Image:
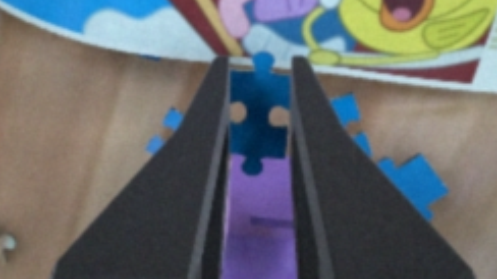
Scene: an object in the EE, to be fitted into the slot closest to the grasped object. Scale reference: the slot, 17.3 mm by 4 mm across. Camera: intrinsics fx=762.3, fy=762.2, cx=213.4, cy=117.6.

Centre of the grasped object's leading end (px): x=251, y=174
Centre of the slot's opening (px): x=285, y=224
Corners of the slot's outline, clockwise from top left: x=250, y=216, x=320, y=223, x=321, y=232, x=250, y=224
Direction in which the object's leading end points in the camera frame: [-0.09, 0.96, 0.27]
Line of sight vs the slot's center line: 59°
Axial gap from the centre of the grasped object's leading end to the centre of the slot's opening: 12.1 mm
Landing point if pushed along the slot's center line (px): x=245, y=218
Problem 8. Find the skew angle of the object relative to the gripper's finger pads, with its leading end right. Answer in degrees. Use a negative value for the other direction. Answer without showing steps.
-6
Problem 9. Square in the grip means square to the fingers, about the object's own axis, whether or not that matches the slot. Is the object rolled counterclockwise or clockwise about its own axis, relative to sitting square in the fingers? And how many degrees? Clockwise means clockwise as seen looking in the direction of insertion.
Clockwise, 1°
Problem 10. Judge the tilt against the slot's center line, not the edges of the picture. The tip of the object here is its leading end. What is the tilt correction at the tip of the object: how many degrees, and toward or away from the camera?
8° away from the camera
